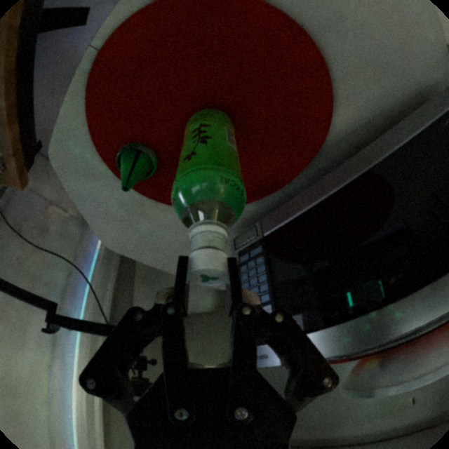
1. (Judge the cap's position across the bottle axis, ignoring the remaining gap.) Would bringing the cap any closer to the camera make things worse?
No

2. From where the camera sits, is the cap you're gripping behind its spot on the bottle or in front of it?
Behind
